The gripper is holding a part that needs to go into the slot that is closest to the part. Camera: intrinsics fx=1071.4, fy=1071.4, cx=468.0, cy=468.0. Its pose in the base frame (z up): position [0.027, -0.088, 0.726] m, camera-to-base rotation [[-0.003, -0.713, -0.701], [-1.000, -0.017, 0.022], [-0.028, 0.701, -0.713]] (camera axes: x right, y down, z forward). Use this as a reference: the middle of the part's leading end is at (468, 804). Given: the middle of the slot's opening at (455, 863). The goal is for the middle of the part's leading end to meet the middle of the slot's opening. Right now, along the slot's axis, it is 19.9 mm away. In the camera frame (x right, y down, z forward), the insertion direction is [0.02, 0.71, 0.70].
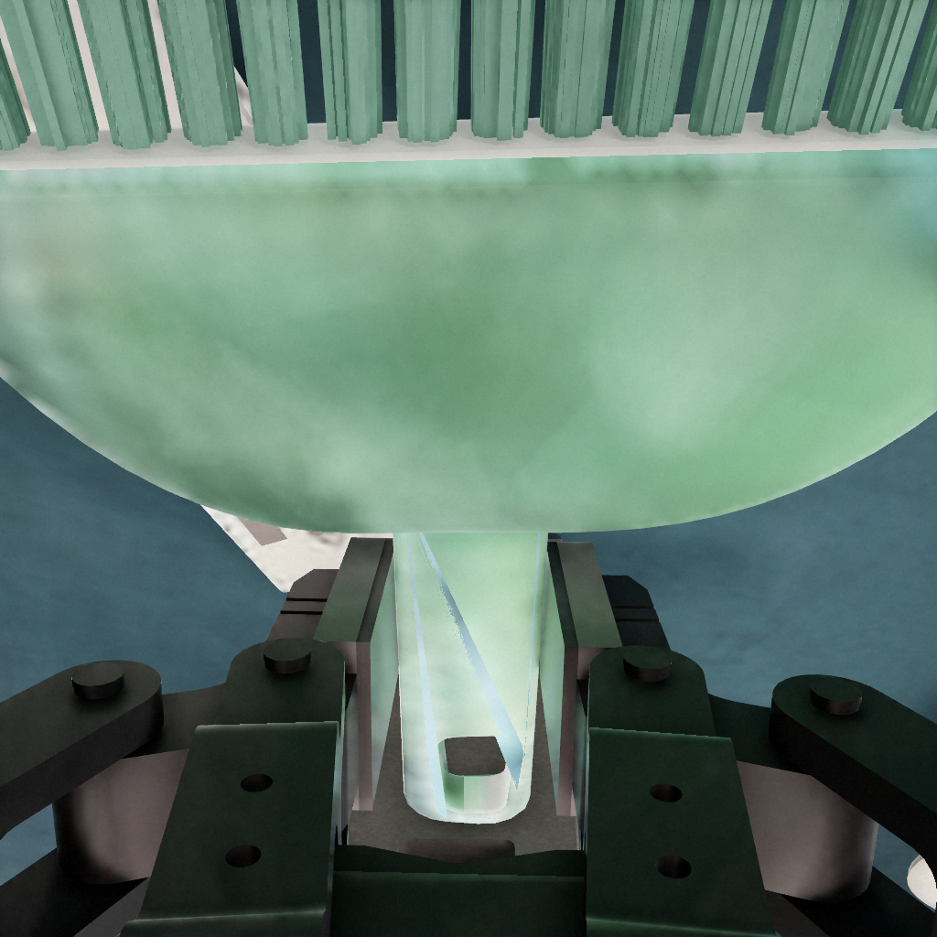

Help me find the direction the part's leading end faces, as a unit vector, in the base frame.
[-1.00, 0.01, 0.05]
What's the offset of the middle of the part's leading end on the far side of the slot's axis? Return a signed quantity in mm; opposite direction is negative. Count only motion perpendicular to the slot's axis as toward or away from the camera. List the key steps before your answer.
Leading end at (468, 804), slot at (455, 863)
Gap along the axis ≈ 19.9 mm
Pushed straight in, it lands at (471, 855)
Its miss has a component of 6.8 px to the far side
Scale that way ≈ 4.99 px/mm
Offset = 6.8 / 4.99 = 1.4 mm
=> 1.4
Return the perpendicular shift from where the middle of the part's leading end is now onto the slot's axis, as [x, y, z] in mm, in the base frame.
[-0.1, 2.9, 1.6]
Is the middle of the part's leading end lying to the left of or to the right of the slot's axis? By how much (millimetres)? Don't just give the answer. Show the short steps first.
Leading end at (468, 804), slot at (455, 863)
Gap along the axis ≈ 19.9 mm
Pushed straight in, it lands at (471, 855)
Its miss has a component of 15.8 px right
Scale that way ≈ 5.2 px/mm
Offset = 15.8 / 5.2 = 3.0 mm
=> 3.0 mm right
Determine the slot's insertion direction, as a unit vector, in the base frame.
[-1.00, -0.02, 0.00]
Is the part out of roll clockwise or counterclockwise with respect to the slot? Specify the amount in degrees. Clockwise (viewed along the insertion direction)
1 degree counterclockwise
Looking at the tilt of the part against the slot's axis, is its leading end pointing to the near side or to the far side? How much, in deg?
3 degrees to the near side
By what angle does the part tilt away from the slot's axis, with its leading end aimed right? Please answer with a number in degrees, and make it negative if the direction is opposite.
-2
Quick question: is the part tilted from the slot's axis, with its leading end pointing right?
no
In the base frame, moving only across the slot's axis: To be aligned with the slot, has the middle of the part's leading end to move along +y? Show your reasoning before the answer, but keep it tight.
Move right ≈ -3.0 mm, along [0.02, -1.00, -0.08]
Move to the far side ≈ -1.4 mm, along [0.00, 0.08, -1.00]
y: -3.0 × -1.0 + -1.4 × 0.08 = 2.9 mm
=> yes
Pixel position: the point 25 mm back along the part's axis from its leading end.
(470, 722)
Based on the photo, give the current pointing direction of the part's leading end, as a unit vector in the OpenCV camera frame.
[-0.01, 0.75, 0.66]
